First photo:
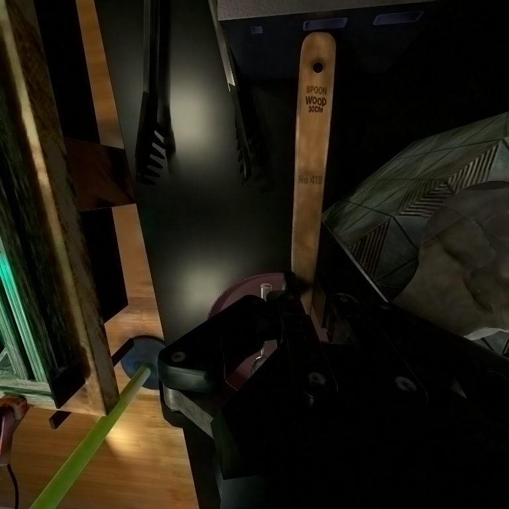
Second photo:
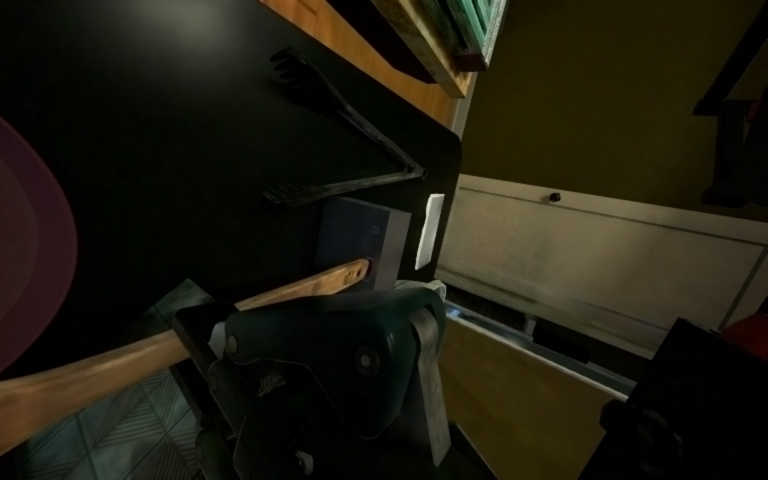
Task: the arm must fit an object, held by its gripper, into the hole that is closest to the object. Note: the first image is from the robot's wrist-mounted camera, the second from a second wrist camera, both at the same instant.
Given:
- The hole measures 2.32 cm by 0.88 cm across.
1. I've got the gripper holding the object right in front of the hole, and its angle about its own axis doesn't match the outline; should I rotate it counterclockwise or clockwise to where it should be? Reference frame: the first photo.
Rotate it 6° counterclockwise.
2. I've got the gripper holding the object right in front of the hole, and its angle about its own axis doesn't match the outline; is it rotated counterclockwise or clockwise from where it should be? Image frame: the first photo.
It's rotated 6° clockwise from where it should be.
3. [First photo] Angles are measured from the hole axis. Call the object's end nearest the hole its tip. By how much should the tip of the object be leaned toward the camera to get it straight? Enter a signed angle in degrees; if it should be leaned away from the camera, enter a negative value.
12°
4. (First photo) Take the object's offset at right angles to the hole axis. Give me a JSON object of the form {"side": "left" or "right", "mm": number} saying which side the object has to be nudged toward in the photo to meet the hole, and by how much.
{"side": "right", "mm": 2.8}
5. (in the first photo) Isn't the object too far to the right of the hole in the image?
No
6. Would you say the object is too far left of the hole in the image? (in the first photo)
Yes
